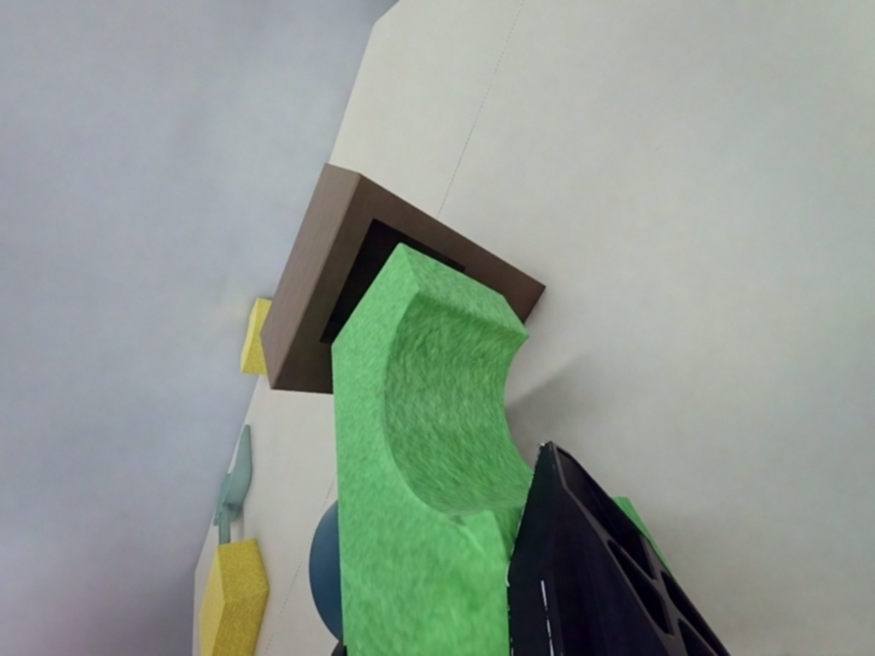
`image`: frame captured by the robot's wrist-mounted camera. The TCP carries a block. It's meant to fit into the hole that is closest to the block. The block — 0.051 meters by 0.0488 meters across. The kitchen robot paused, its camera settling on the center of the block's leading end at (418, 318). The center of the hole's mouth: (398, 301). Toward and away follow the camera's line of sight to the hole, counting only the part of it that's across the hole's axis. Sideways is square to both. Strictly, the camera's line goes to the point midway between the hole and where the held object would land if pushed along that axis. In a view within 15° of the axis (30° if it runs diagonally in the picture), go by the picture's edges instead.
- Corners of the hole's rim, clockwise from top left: (373, 217), (466, 266), (416, 360), (319, 341)
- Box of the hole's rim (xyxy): [319, 217, 466, 360]
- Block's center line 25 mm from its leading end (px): (434, 369)
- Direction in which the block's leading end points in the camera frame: [-0.25, -0.70, 0.66]
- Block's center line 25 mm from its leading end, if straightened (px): (454, 351)
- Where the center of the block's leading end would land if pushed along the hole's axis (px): (400, 300)
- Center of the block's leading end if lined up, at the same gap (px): (417, 318)
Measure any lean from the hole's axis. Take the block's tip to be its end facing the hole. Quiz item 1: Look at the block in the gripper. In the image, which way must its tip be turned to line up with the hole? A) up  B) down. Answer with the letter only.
B
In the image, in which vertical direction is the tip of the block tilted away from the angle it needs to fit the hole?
Up
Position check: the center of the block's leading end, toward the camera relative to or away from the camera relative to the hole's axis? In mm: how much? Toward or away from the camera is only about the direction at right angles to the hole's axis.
Away, 0.5 mm
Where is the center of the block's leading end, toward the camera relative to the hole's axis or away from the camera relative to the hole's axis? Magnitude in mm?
Away, 0.5 mm
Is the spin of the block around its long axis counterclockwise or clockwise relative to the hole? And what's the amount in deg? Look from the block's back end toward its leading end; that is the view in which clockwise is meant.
Counterclockwise, 1°
